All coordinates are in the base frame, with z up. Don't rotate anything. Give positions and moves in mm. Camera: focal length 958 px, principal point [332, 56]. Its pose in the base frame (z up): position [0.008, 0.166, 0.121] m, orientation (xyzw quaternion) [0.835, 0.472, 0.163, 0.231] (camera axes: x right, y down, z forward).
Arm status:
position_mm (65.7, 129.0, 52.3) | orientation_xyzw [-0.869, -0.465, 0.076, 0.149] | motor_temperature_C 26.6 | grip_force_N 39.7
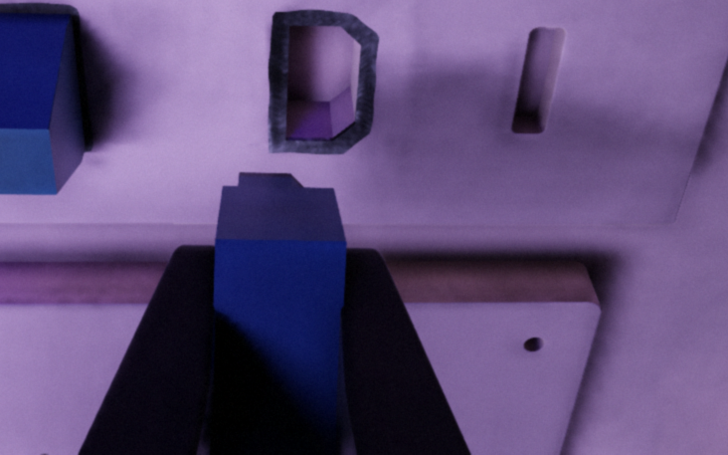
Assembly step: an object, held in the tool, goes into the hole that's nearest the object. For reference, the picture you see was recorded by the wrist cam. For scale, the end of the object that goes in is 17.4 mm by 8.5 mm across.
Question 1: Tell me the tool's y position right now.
129.0

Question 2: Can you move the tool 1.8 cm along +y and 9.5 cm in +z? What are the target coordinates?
(65.7, 147.0, 147.3)
